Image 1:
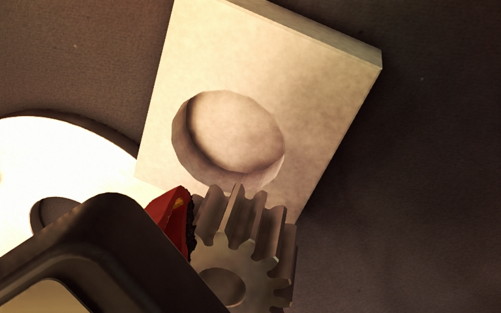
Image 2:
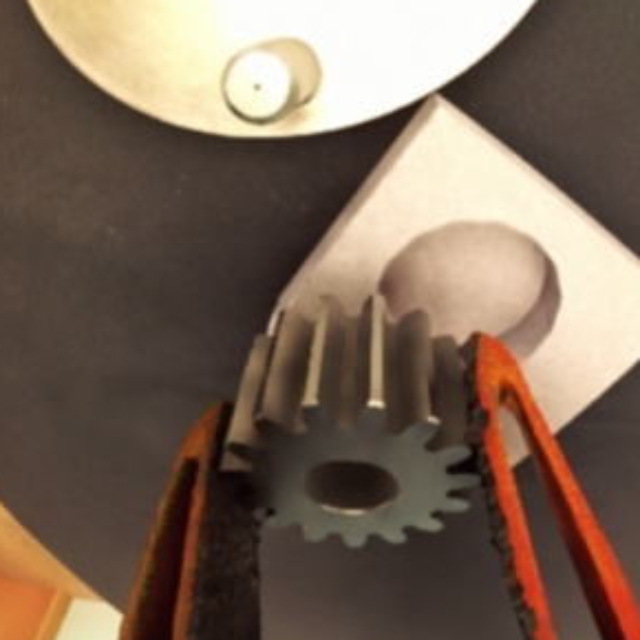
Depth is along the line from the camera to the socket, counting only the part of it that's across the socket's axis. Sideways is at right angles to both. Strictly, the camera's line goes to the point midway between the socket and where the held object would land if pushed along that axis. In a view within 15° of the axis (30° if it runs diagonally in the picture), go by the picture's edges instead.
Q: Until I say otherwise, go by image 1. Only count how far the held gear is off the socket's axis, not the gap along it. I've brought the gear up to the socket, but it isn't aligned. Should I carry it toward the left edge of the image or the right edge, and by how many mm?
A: The left edge, 17.3 mm

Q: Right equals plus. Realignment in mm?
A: -17.3 mm

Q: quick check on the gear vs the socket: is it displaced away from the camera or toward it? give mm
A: away from the camera, 17.0 mm

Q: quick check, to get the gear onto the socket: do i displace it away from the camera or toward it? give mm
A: toward the camera, 17.0 mm

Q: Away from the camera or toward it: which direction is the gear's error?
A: Away from the camera.

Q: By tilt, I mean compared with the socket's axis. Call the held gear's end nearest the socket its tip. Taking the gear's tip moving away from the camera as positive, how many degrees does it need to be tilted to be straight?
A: -4°

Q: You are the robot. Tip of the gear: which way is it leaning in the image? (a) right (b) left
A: b

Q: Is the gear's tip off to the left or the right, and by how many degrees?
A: The left, 2°

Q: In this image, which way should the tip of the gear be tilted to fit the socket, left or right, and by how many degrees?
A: Right, 2 degrees
